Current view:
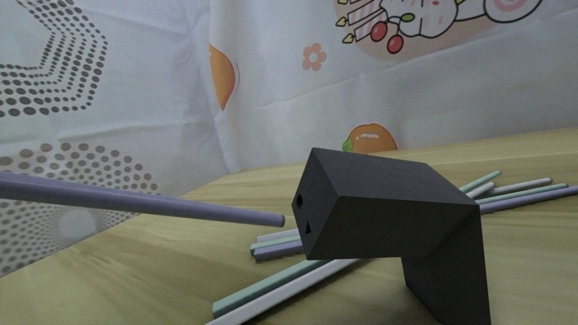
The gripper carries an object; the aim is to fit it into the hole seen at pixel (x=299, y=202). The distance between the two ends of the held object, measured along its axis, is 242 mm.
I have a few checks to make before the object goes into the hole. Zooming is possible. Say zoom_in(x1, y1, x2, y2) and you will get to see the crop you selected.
zoom_in(210, 150, 370, 310)
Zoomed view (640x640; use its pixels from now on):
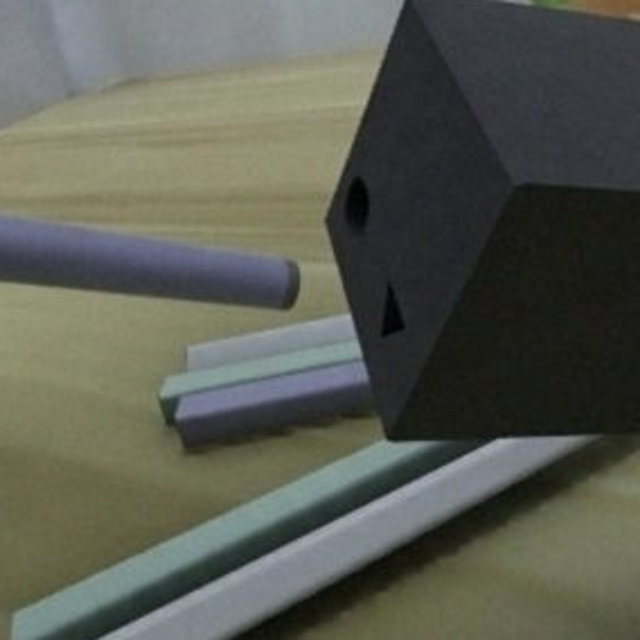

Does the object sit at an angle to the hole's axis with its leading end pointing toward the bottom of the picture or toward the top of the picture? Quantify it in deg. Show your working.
Leading end at [292, 285]
20 mm back along its center line: [37, 252]
If it were straight, that would be at [32, 279]
The difference has a component of 27.8 px toward the top of the picture
At about 14.24 px/mm, that's 27.8 / 14.24 = 2.0 mm
Its tail end leans asin(2.0 / 20) = 6° that way, so its leading end points toward the bottom of the picture
Answer: down, 6 degrees

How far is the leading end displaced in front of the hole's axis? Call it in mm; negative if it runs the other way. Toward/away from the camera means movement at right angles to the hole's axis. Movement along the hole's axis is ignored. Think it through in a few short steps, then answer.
Leading end at [292, 285], hole at [356, 209]
Gap along the axis ≈ 8.8 mm
Pushed straight in, it lands at [393, 288]
Its miss has a component of 37.9 px toward the viewer
Scale that way ≈ 4.29 px/mm
Offset = 37.9 / 4.29 = 8.8 mm
Answer: 8.8
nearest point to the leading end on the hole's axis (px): [267, 204]
